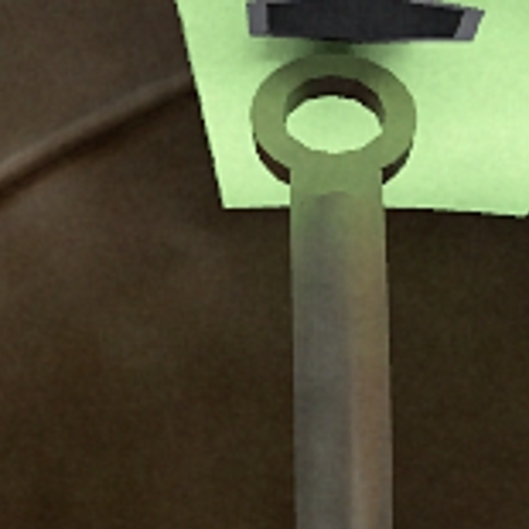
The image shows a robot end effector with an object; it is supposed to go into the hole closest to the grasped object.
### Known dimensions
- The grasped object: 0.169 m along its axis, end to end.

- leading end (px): (330, 63)
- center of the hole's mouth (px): (364, 18)
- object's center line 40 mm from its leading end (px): (341, 396)
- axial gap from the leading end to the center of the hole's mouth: 2.6 mm
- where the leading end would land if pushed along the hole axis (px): (329, 45)

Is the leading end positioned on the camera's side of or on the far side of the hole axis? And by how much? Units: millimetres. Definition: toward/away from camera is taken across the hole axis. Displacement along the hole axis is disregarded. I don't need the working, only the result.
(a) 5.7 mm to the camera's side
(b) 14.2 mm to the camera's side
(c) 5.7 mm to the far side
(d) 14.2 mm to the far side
c

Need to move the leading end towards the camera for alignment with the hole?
yes

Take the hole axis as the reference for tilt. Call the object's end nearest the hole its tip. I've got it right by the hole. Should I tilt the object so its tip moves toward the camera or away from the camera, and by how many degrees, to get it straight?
Tip toward the camera, 6°

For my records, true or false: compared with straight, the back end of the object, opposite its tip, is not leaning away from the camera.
True
